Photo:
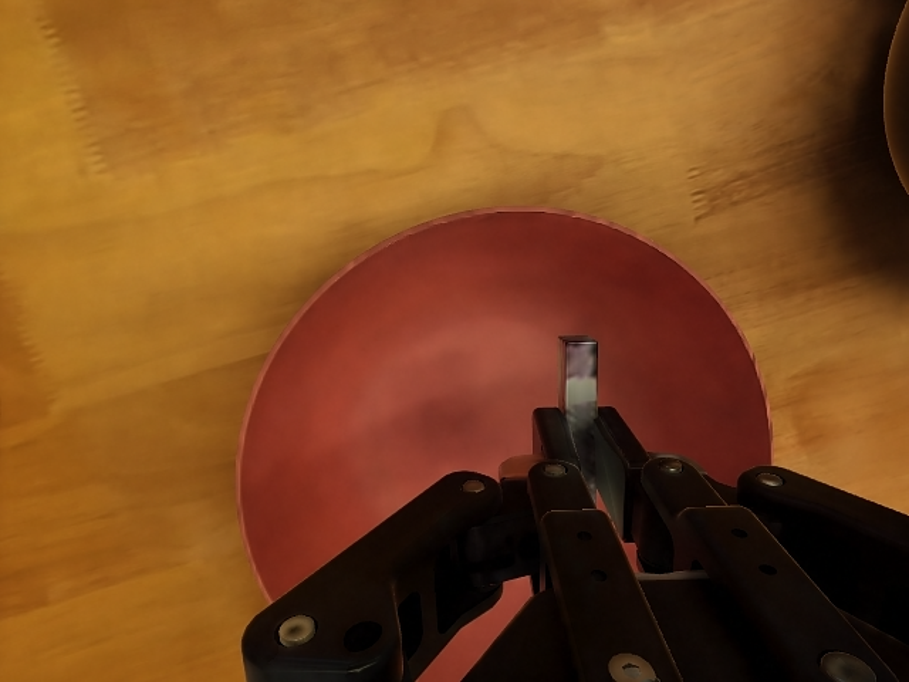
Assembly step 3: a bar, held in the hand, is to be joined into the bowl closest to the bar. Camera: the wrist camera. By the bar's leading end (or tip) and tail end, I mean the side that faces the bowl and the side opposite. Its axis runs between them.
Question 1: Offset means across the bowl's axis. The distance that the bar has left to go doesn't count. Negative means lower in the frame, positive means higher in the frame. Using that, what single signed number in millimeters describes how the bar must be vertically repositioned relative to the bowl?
-19.6 mm
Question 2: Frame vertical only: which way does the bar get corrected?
Toward the bottom
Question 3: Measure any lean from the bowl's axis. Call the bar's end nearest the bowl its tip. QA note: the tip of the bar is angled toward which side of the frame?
Right
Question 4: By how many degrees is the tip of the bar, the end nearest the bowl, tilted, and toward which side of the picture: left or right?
4.0° to the right
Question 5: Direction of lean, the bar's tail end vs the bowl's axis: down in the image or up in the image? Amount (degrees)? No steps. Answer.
0.6 deg up
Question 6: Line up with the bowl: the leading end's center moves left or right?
Left
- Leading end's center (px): [572, 428]
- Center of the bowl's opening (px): [517, 486]
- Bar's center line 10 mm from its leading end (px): [580, 438]
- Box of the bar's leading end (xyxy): [557, 334, 588, 516]
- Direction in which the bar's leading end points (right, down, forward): [-0.02, -0.15, 0.99]
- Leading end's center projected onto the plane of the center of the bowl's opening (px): [569, 424]
